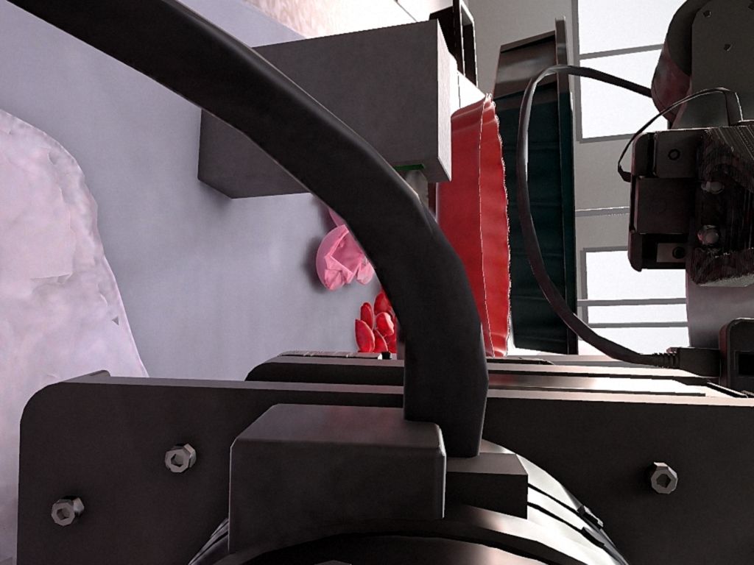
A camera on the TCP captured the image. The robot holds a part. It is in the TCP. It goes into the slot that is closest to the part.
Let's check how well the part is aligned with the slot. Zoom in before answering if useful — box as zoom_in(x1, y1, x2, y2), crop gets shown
zoom_in(370, 120, 480, 230)
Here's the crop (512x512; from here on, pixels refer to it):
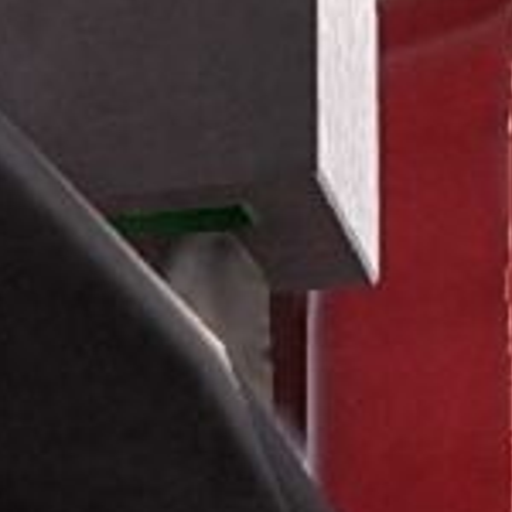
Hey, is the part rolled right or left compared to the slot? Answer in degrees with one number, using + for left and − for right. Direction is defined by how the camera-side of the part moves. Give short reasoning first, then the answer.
Across its leading end, its midline runs from [148, 235] to [249, 233]
Matched to the slot, that would run from [150, 237] to [248, 231]
So it's rolled about 13° right
So: -13
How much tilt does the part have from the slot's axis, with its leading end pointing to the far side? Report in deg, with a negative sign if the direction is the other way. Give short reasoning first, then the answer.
Leading end at [198, 234]
10 mm back along its center line: [199, 395]
If it were straight, that would be at [198, 390]
The difference has a component of 6.6 px to the far side
At about 4.61 px/mm, that's 6.6 / 4.61 = 1.4 mm
Its rear end leans asin(1.4 / 10) = 8° that way, so its leading end points to the near side
So: -8
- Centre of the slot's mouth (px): [163, 221]
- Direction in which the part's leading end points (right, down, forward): [-0.01, -1.00, 0.02]
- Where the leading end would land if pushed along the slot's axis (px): [198, 229]
